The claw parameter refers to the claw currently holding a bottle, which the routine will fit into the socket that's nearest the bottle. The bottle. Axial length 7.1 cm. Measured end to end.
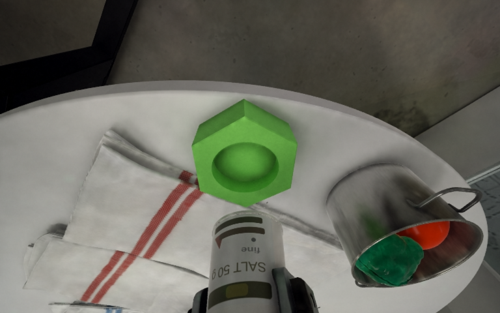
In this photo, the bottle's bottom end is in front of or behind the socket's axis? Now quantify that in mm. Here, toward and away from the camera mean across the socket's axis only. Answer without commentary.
26.9 mm behind

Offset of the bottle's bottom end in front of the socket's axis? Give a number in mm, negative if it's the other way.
-26.9

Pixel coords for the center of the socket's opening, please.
(245, 169)

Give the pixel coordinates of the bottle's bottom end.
(247, 232)

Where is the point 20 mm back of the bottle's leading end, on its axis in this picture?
(248, 262)

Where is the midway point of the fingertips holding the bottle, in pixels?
(246, 280)

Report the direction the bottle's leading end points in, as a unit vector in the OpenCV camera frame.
[-0.03, -0.57, 0.82]

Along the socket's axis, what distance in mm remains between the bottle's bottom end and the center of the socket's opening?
32.1 mm

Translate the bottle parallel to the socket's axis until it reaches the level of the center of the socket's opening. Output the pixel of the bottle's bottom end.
(246, 196)

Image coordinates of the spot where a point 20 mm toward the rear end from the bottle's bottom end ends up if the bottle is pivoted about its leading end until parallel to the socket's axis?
(248, 262)
